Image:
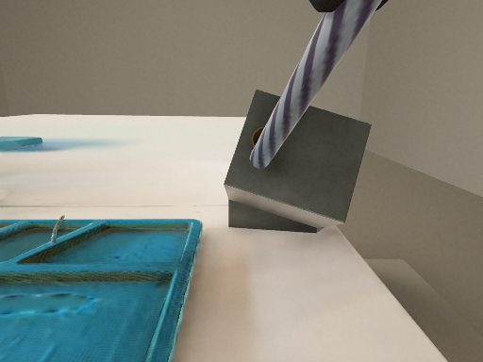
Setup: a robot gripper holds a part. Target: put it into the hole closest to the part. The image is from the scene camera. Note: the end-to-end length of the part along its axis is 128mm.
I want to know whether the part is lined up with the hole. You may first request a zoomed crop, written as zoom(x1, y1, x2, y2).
zoom(200, 100, 310, 210)
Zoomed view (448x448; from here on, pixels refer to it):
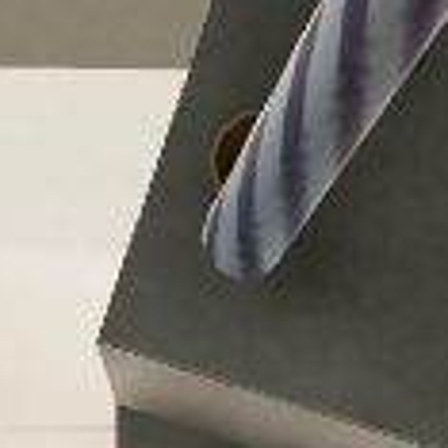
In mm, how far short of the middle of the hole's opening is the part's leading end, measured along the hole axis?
2.8 mm
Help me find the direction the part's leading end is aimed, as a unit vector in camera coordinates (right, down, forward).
[-0.19, 0.34, 0.92]
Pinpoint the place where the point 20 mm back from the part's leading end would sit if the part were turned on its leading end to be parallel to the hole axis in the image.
[254, 178]
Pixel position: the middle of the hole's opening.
[267, 162]
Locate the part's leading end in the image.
[241, 242]
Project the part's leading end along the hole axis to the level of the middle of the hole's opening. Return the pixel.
[239, 249]
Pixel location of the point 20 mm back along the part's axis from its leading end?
[303, 139]
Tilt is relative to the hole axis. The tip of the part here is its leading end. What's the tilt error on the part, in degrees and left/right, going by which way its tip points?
9° left
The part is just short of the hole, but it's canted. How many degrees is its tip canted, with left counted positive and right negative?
+9°
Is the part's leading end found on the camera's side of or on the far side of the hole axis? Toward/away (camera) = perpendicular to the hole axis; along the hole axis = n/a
Camera's side
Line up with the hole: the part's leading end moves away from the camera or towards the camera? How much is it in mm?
8.9 mm away
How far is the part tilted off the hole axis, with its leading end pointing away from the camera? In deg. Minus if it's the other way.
-12
